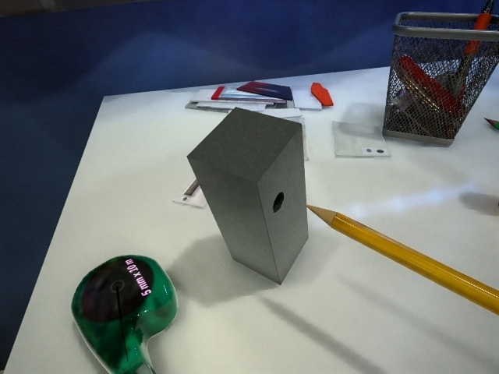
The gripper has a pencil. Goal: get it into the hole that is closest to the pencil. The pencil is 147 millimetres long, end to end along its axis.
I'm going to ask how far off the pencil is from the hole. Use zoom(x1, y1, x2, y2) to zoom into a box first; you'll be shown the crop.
zoom(260, 120, 390, 250)
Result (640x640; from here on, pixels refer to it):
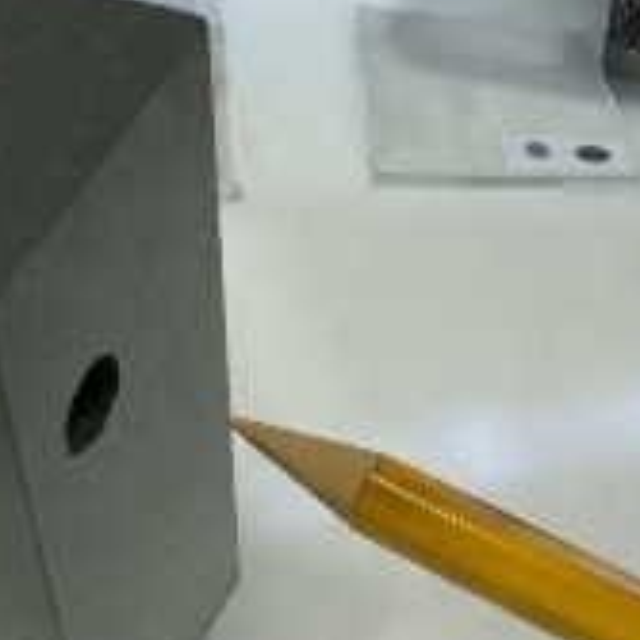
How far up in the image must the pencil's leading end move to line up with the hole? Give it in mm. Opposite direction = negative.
-3
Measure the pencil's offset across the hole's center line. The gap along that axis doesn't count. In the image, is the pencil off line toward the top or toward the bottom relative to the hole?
Toward the top
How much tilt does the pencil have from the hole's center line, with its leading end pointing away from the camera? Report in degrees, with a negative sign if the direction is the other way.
0
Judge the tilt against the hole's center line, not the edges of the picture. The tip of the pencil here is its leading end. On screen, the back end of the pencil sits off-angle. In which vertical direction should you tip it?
Up
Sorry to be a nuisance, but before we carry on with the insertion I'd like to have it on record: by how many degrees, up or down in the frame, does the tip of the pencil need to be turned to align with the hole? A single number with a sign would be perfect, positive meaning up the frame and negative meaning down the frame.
-6°
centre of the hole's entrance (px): x=92, y=405
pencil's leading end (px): x=228, y=419
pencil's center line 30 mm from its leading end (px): x=549, y=583
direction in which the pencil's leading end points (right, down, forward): [-0.78, -0.41, 0.47]
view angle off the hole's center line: 68 degrees
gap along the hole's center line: 13 mm
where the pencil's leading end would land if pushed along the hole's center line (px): x=106, y=372
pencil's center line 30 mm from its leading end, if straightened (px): x=564, y=549
